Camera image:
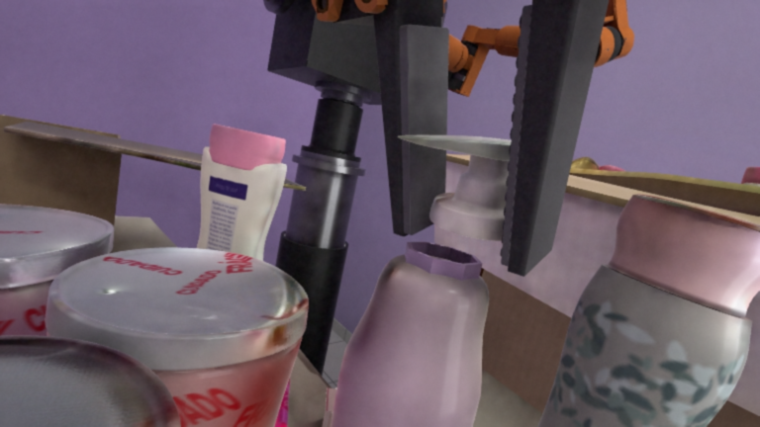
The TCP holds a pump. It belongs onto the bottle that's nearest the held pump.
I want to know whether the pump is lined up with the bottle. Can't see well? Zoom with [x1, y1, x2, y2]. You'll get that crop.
[350, 100, 580, 330]
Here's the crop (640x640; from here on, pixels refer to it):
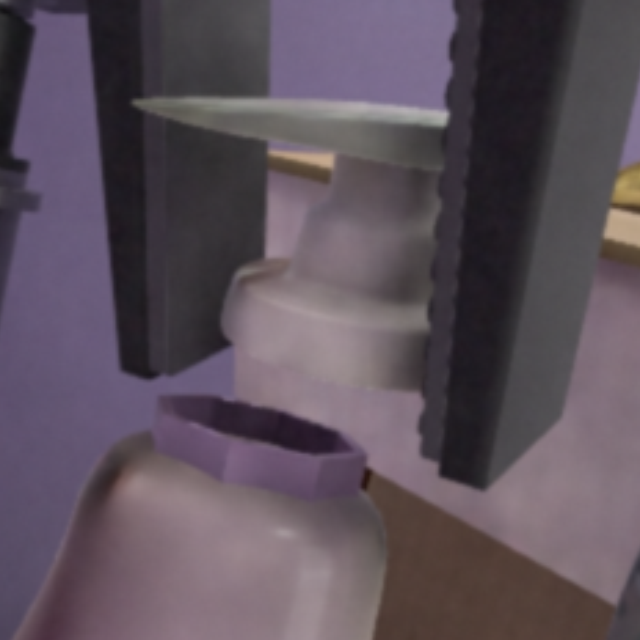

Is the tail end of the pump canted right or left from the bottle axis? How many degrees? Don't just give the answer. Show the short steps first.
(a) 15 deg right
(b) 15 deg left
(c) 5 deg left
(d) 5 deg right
Bottom at (349, 348)
20 mm back along its center line: (379, 182)
If it were straight, that would be at (392, 183)
The difference has a component of 14.1 px left
At about 9.05 px/mm, that's 14.1 / 9.05 = 1.6 mm
Its tail end leans asin(1.6 / 20) = 5° that way, so its bottom points right
Final answer: c

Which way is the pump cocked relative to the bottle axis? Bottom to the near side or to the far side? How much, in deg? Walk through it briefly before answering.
If it were straight, the pump would be seen about 83° from end-on
It's seen about 73° from end-on
Its tail end leans 83 - 73 = 10° to the near side, so its bottom points to the far side
Final answer: 10 deg to the far side

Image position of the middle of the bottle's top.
(259, 422)

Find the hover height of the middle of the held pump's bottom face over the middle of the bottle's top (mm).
11.6
